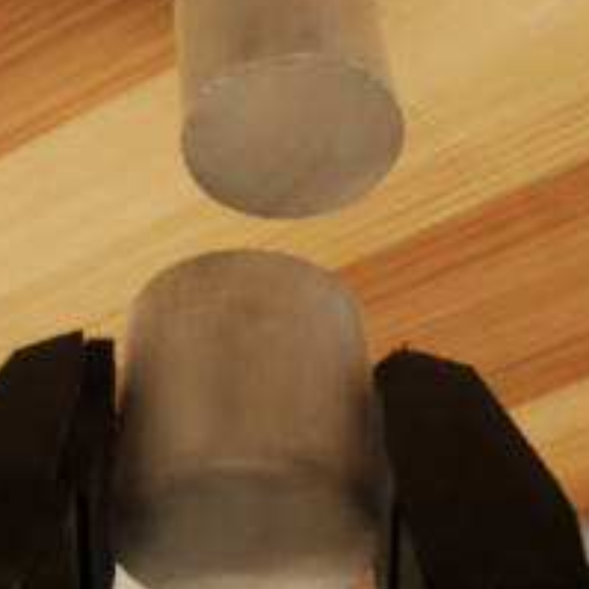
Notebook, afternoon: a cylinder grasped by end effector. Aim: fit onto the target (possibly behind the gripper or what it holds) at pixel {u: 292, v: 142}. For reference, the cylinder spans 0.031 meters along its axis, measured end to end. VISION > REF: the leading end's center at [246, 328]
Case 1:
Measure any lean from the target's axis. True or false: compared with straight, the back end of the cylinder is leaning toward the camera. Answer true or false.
true
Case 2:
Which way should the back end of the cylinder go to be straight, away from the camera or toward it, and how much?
Away from the camera, 1.7 degrees.
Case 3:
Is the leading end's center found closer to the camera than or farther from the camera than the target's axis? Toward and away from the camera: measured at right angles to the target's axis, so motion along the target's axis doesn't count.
farther
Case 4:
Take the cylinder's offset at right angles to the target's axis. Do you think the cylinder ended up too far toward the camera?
No
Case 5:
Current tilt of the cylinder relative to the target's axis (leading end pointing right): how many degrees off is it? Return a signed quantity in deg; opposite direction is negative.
4.1
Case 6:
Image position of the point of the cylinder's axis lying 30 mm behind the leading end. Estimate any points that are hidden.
[243, 542]
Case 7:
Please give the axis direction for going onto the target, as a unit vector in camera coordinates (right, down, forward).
[-0.02, -0.70, 0.72]
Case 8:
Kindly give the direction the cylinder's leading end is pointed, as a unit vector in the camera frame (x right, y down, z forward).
[0.06, -0.68, 0.73]
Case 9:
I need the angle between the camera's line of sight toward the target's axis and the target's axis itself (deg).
43.0 degrees
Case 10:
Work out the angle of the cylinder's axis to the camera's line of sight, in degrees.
48.3 degrees
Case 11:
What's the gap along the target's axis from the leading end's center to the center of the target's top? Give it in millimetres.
25 mm
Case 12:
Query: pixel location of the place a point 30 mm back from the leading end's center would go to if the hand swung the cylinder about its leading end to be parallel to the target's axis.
[264, 546]
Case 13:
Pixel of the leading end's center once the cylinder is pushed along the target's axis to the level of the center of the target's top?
[234, 184]
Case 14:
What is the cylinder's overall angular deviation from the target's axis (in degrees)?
4.5 degrees
